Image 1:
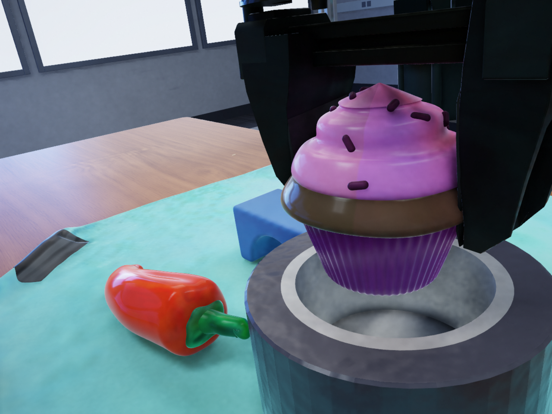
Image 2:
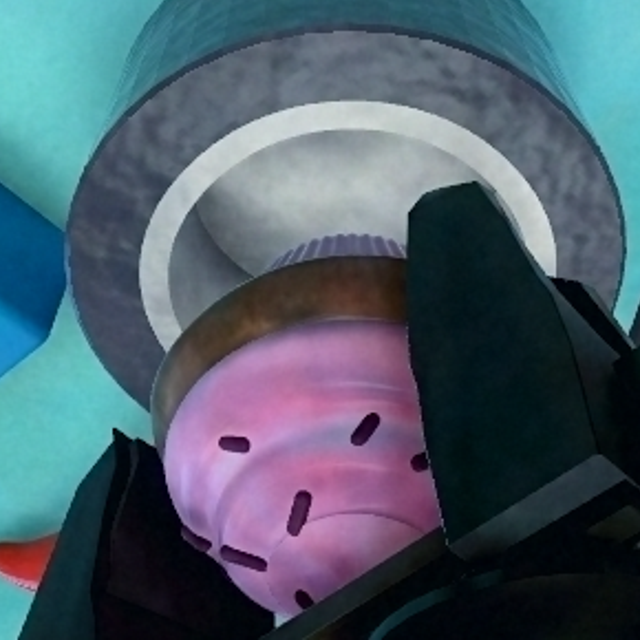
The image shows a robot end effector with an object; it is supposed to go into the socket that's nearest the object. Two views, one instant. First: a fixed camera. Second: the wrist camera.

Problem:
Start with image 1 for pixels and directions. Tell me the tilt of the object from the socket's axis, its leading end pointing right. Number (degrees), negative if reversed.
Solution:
-1
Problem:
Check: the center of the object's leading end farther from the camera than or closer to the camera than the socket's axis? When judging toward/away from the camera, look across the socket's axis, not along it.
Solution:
Closer
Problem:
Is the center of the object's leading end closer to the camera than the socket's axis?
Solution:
Yes
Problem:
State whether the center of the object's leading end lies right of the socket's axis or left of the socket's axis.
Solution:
Left
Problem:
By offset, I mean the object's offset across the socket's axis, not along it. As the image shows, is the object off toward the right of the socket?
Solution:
No
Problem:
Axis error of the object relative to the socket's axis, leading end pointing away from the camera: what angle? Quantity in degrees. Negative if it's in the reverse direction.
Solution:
-1
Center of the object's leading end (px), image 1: (380, 268)
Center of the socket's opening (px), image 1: (390, 276)
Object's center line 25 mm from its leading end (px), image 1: (379, 184)
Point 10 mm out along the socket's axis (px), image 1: (389, 244)
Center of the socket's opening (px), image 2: (349, 288)
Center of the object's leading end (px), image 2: (351, 314)
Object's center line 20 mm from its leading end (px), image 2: (353, 408)
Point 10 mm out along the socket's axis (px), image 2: (351, 331)
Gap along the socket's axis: 2.9 mm
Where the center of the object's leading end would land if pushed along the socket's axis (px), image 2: (351, 302)
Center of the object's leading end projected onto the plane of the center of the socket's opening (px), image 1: (380, 277)
